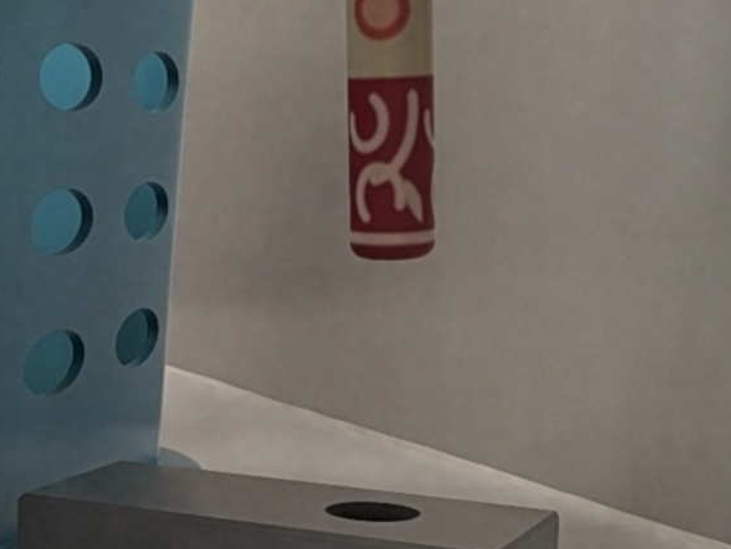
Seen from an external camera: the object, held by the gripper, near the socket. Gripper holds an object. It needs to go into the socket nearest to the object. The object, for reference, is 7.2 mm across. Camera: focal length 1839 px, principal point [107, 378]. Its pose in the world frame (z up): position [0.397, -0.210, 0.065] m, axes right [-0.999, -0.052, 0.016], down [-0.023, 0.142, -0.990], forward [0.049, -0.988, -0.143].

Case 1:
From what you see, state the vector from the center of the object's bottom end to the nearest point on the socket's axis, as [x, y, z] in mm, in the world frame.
[0.8, -1.7, 0.0]

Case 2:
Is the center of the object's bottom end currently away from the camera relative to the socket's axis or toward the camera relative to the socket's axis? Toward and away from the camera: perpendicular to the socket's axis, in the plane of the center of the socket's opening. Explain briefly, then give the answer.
Bottom at [392, 257], socket at [372, 511]
Gap along the axis ≈ 22.9 mm
Pushed straight in, it lands at [383, 515]
Its miss has a component of 3.9 px toward the camera
Scale that way ≈ 2.38 px/mm
Offset = 3.9 / 2.38 = 1.6 mm
Answer: toward

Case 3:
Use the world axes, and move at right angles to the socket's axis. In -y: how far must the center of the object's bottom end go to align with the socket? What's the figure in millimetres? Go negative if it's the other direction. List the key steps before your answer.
Move right ≈ -0.9 mm, along [-1.00, 0.10, 0.00]
Move away from the camera ≈ 1.6 mm, along [-0.10, -1.00, 0.00]
y: -0.9 × 0.1 + 1.6 × -1.0 = -1.7 mm
Answer: 1.7

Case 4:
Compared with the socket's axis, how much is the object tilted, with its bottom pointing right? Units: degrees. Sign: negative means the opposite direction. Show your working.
Bottom at [392, 257]
20 mm back along its center line: [389, 22]
If it were straight, that would be at [401, 22]
The difference has a component of 12.0 px left
At about 11.92 px/mm, that's 12.0 / 11.92 = 1.0 mm
Its upper end leans asin(1.0 / 20) = 3° that way, so its bottom points right
Answer: 3

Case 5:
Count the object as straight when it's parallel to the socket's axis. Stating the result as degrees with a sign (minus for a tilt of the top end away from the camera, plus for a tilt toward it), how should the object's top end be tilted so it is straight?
-3°

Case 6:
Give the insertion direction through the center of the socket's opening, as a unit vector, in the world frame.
[0.00, 0.00, -1.00]

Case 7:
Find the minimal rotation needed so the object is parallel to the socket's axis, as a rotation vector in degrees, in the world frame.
[3, -3, 0]
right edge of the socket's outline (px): [421, 513]
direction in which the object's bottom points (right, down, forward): [0.04, 0.98, 0.18]
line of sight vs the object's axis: 83 degrees
